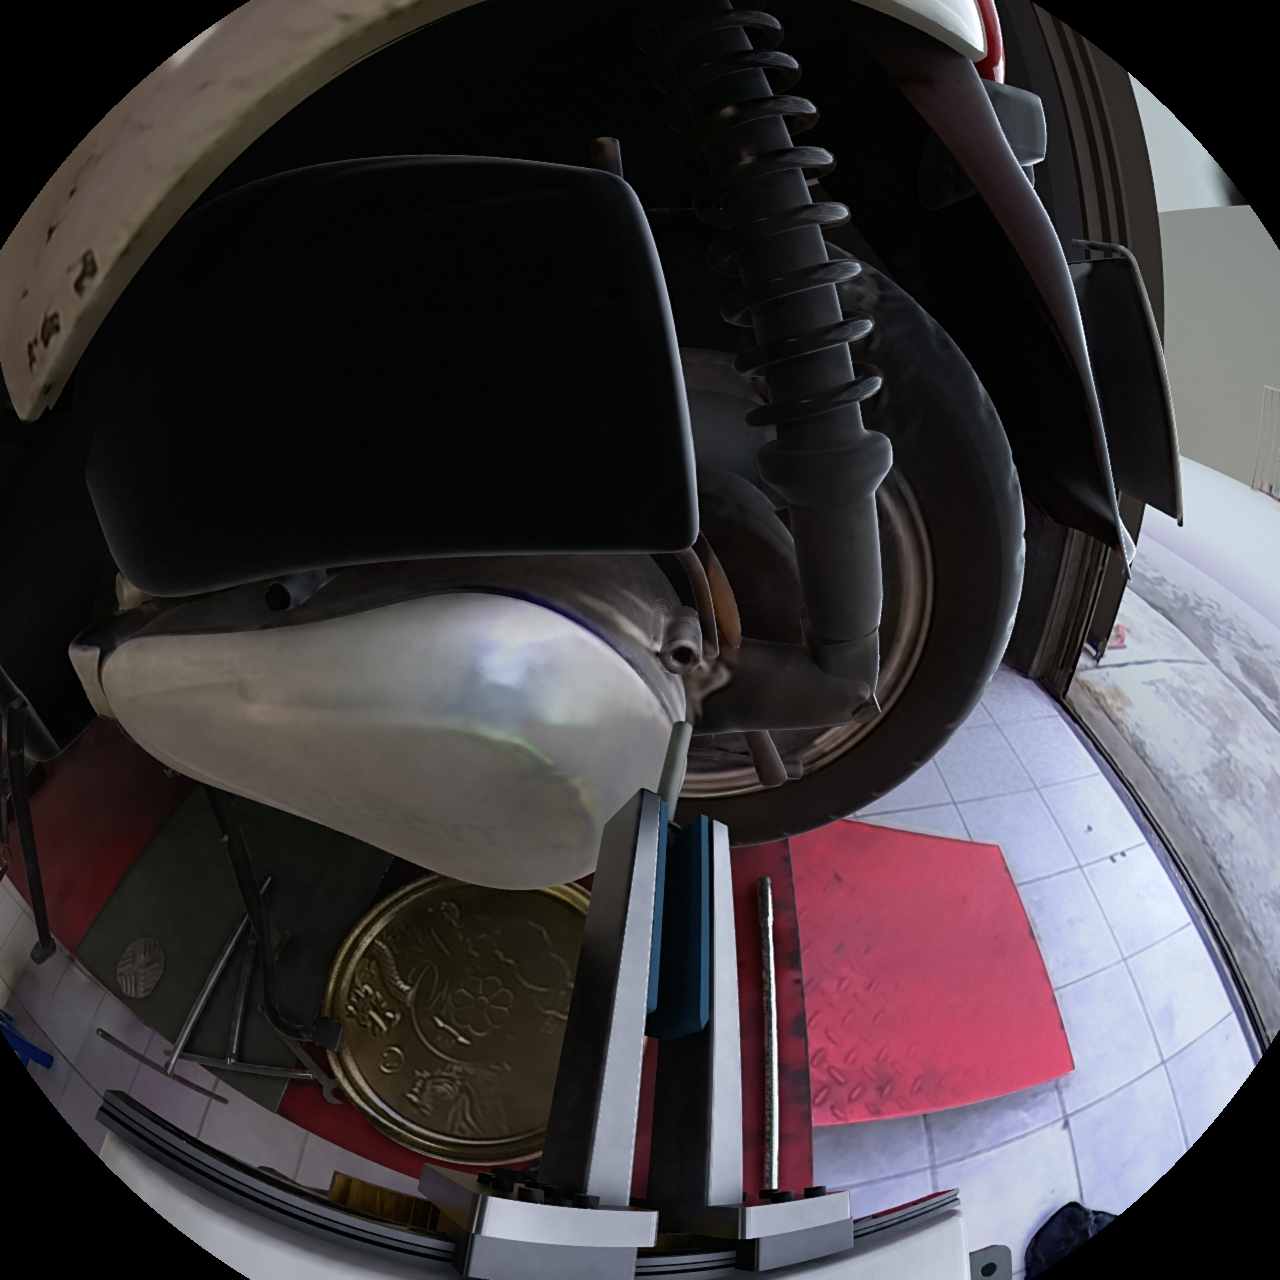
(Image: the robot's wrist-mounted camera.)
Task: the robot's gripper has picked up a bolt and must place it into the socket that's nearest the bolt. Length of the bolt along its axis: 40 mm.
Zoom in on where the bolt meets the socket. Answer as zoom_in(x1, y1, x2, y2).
zoom_in(600, 620, 830, 850)
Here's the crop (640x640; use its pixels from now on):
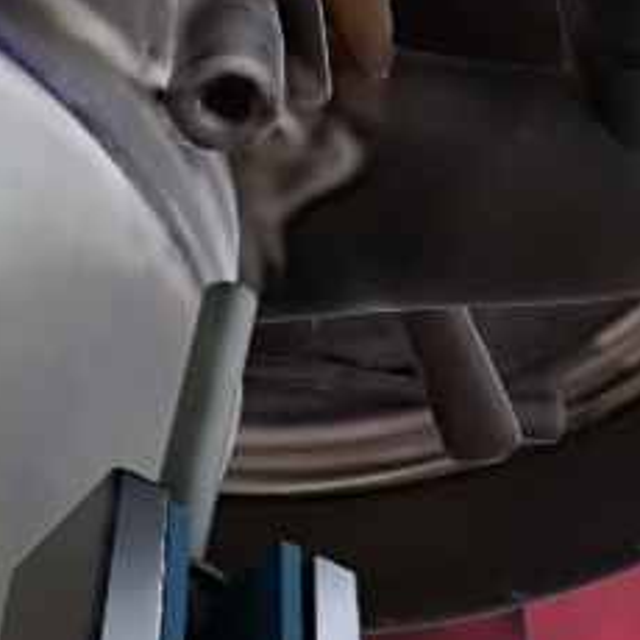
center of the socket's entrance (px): (223, 106)
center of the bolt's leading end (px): (230, 294)
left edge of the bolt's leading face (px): (203, 289)
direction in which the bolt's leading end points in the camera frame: [0.22, -0.69, 0.69]
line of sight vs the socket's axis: 33°
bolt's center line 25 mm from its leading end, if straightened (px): (220, 463)
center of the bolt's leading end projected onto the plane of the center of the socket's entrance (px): (240, 123)
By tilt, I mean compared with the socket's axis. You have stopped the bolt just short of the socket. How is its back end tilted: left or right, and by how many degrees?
Left, 7°
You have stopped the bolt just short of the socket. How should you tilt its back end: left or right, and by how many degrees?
Right, 7°
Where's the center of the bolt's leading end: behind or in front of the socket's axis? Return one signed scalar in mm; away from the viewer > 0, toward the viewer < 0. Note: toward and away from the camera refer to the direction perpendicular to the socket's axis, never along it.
2.5
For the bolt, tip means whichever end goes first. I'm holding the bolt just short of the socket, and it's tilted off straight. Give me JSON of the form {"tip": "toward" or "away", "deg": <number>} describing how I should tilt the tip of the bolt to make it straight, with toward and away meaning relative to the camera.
{"tip": "away", "deg": 14}
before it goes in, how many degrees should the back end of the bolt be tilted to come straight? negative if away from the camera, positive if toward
+14°
